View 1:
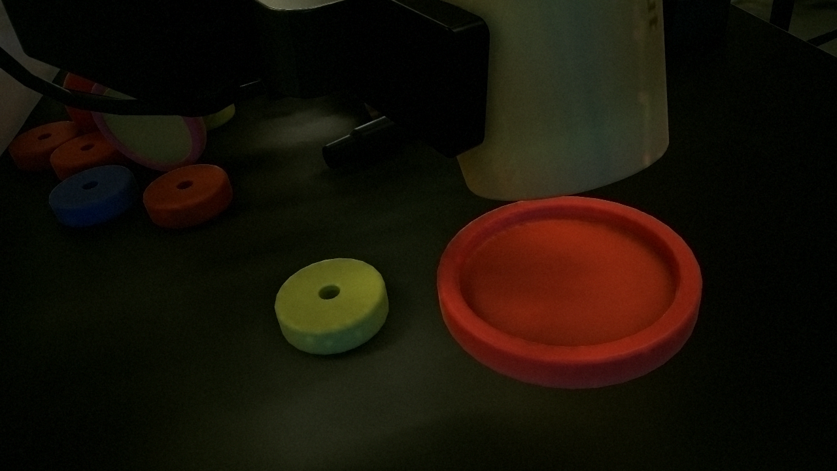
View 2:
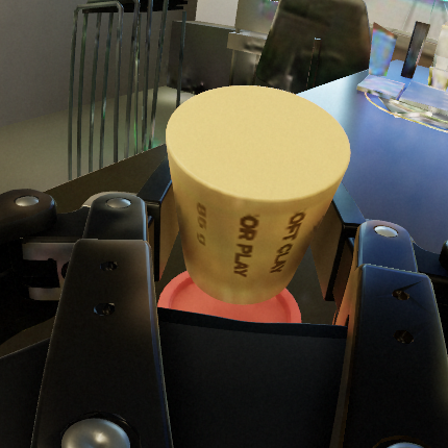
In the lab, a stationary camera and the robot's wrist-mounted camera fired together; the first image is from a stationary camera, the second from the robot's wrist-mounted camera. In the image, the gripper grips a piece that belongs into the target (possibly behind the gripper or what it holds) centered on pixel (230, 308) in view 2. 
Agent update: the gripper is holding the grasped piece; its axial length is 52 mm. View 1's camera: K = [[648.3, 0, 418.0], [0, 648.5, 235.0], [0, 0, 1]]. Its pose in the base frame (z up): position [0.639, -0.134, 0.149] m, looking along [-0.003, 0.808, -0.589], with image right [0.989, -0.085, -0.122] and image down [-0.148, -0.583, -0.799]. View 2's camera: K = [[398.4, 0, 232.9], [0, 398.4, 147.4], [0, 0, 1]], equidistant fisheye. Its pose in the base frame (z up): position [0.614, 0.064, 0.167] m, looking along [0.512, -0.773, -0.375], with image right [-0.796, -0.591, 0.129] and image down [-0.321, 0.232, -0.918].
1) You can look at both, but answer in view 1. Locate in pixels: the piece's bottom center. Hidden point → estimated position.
(563, 161)

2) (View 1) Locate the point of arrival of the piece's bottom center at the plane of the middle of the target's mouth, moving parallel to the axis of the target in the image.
(562, 265)

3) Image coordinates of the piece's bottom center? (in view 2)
(240, 257)

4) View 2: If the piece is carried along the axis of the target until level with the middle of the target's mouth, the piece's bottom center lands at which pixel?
(230, 309)

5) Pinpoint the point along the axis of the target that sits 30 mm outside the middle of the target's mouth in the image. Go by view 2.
(242, 245)

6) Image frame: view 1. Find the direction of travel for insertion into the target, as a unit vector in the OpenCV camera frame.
[0.12, 0.80, 0.59]

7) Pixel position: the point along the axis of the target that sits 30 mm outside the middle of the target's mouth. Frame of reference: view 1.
(565, 139)

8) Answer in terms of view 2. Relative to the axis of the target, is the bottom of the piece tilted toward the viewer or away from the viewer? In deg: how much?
17 deg away

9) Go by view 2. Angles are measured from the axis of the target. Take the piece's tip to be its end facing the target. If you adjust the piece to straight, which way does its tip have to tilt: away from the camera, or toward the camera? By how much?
Toward the camera, 17 degrees

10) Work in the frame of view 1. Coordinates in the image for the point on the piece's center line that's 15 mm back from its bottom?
(547, 83)

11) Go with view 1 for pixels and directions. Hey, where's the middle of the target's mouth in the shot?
(563, 265)

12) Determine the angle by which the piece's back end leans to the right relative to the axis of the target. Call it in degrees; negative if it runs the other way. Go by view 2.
-1

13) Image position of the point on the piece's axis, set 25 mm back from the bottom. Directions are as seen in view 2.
(248, 207)

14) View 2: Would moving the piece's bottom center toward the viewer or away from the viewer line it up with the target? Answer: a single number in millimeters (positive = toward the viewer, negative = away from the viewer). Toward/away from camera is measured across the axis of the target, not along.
-0.3

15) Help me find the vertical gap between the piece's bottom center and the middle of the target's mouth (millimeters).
25.4
